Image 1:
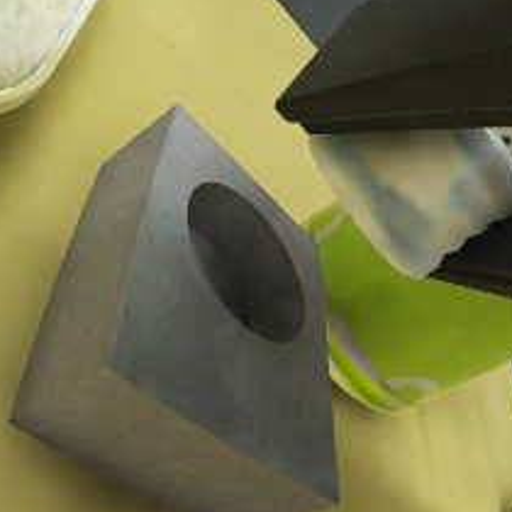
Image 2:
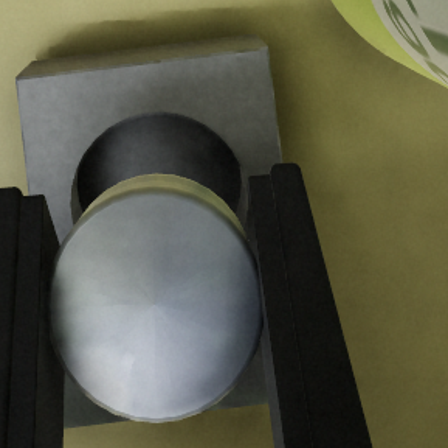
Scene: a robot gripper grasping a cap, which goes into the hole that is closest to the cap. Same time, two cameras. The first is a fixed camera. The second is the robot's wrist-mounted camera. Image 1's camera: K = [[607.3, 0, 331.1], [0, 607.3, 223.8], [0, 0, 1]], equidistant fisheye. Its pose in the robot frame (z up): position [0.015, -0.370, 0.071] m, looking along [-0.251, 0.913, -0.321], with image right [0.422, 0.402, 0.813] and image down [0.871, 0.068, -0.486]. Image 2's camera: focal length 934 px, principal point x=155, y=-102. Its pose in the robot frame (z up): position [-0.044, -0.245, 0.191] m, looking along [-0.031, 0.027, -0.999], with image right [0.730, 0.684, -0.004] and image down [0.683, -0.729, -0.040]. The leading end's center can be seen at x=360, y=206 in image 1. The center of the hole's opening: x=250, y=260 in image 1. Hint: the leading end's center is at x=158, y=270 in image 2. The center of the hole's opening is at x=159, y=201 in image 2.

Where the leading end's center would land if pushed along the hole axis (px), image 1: x=247, y=274
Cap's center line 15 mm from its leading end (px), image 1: x=438, y=149
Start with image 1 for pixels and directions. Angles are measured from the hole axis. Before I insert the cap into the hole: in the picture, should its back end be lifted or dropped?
Dropped
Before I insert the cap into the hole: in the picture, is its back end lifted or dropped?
Lifted
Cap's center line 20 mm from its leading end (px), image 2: x=154, y=300
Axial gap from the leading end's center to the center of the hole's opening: 23 mm
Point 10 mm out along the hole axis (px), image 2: x=159, y=218
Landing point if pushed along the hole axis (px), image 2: x=158, y=224
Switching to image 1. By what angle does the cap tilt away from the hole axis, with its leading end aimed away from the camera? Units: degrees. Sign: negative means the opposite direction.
-7
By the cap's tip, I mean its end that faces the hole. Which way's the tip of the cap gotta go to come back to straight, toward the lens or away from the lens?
Away
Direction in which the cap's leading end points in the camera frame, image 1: [-0.79, 0.58, 0.20]
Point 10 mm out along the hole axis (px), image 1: x=296, y=232
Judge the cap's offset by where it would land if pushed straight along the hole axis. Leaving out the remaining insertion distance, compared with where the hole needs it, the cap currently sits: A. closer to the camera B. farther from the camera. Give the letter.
A
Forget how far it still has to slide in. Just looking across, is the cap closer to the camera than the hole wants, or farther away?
closer
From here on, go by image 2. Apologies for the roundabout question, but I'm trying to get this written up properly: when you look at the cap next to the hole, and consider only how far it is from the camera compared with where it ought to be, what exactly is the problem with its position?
It's too far from the camera
